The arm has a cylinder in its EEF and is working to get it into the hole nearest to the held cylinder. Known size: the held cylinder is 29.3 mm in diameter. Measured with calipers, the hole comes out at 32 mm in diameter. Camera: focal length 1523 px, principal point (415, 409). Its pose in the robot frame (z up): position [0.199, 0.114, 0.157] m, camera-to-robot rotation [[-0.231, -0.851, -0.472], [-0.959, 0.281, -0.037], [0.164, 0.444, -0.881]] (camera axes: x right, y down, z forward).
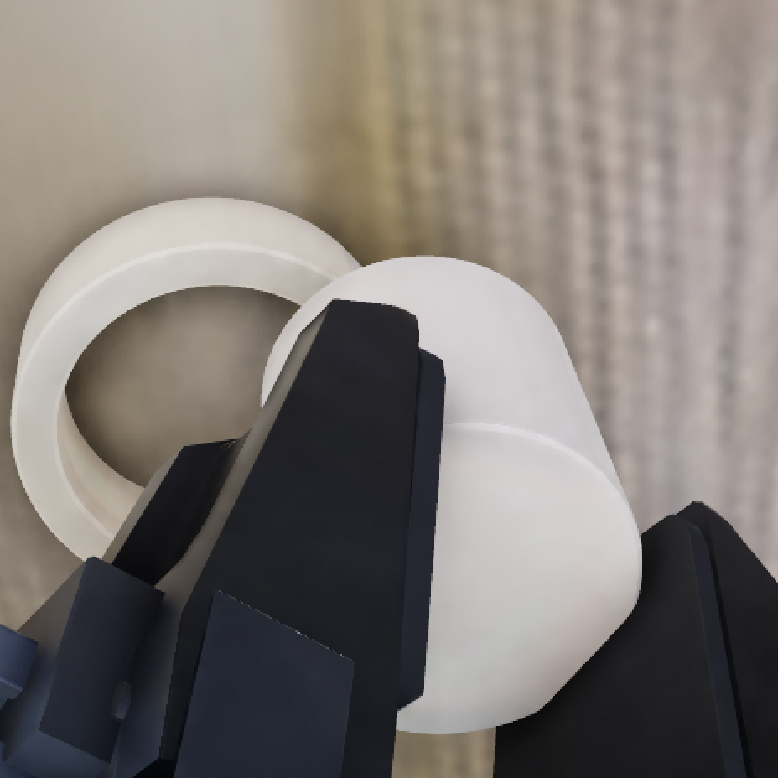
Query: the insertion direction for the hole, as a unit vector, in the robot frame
[0.00, 0.00, -1.00]

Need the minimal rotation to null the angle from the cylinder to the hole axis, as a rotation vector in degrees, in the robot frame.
[4, 1, 0]

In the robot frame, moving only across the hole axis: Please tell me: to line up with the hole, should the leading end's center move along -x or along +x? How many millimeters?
5.4 mm -x

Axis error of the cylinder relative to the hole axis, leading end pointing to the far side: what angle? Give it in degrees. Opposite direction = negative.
-2

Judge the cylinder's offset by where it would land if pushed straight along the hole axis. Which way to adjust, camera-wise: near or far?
Far.

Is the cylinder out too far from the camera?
No

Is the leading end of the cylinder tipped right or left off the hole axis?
right

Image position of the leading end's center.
(417, 398)

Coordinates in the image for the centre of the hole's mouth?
(218, 434)

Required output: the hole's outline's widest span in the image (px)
319

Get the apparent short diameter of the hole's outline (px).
280

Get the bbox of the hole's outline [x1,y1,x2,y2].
[55, 288, 374, 568]

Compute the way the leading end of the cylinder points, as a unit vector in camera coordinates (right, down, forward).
[-0.10, -0.48, 0.87]

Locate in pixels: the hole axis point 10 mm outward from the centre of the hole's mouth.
(223, 480)

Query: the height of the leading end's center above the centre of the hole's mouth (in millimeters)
15.1

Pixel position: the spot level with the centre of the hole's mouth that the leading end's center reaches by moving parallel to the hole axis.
(393, 334)
